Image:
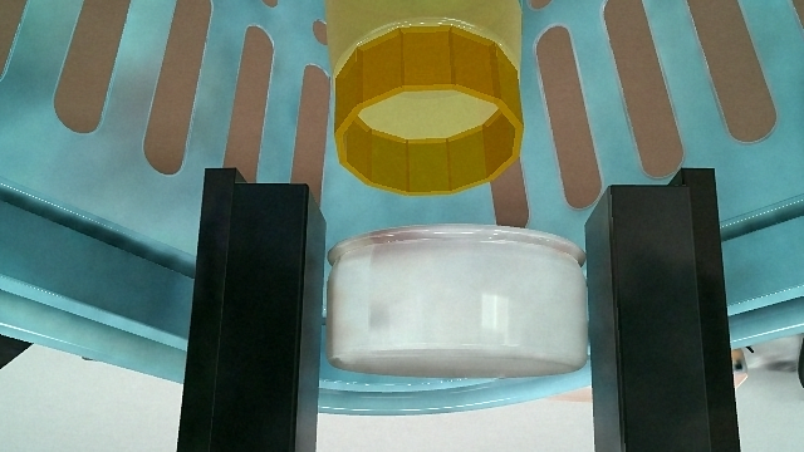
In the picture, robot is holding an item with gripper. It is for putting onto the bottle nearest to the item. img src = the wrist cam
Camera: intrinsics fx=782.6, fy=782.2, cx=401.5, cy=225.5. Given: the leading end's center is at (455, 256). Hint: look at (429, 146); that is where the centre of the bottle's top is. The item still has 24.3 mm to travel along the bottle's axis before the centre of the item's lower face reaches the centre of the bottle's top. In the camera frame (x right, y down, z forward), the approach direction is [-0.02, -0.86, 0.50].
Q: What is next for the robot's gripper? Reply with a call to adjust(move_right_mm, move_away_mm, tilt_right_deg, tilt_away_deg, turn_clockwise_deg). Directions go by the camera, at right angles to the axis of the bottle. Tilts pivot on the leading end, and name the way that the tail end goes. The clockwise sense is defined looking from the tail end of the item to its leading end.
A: adjust(-3.3, 4.3, 3, -15, 0)
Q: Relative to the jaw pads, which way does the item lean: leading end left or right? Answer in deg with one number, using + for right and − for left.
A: 0
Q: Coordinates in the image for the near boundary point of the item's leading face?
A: (453, 222)
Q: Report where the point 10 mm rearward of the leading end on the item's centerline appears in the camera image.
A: (455, 321)
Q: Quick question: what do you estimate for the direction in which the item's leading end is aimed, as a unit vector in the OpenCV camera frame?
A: [0.02, -0.96, 0.26]
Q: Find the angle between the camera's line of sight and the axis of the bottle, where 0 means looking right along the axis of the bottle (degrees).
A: 54
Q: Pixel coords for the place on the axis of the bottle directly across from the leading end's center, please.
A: (434, 270)
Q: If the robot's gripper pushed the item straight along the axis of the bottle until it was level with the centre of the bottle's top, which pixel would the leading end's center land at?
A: (447, 129)
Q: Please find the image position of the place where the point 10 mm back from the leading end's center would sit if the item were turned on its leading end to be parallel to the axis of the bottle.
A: (458, 317)
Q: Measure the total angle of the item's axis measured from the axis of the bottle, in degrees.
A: 15
